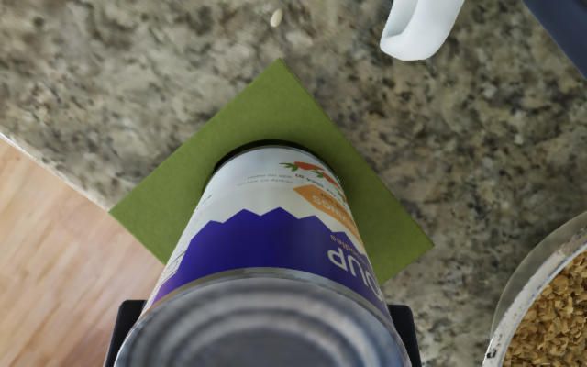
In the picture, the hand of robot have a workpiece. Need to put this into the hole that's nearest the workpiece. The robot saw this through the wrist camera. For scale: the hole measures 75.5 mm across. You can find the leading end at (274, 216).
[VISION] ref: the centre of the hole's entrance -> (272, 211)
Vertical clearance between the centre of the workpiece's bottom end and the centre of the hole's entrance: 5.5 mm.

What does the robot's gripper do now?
Tilt the workpiece's tail end 3° towards the camera, pivoting on its leading end. Shift the workpiece 1.1 mm left and 0.7 mm towards the camera. Then slide it straight in.
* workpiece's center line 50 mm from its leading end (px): (271, 269)
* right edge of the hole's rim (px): (345, 216)
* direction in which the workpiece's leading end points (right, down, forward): [-0.02, -0.34, 0.94]
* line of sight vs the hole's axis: 21°
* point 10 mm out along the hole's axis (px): (272, 218)
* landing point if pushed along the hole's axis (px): (274, 212)
